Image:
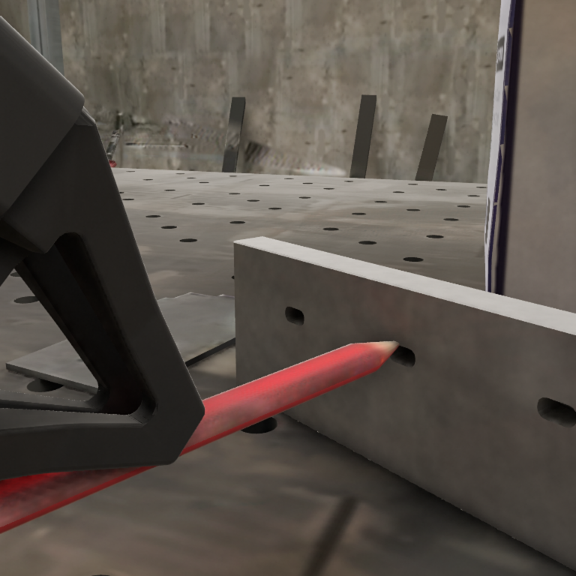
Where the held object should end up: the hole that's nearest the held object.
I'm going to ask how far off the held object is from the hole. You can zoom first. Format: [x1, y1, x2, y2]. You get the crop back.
[300, 280, 450, 430]
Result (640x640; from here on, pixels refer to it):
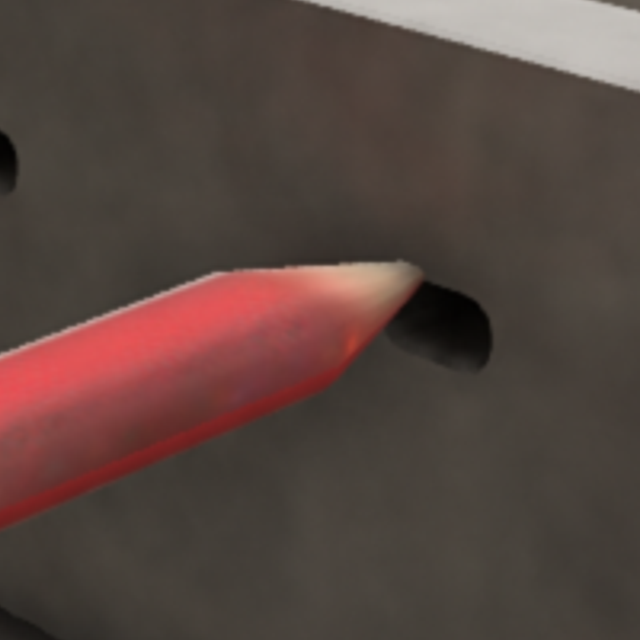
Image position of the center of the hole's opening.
(434, 323)
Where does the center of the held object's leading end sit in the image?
(410, 272)
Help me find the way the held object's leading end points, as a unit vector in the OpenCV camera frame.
[0.75, -0.21, 0.63]
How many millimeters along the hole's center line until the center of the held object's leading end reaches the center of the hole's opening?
3.0 mm
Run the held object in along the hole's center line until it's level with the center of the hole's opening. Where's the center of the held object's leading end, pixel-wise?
(437, 263)
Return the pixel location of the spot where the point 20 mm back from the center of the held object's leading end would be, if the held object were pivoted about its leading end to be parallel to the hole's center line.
(213, 338)
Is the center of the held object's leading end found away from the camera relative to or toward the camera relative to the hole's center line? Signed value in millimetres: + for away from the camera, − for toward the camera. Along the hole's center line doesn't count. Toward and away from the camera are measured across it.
-2.3
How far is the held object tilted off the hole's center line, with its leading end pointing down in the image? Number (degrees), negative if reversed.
-3
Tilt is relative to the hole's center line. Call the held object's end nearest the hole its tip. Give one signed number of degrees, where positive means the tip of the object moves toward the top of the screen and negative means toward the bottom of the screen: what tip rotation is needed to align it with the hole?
-3
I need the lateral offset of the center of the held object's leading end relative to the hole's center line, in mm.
4.6
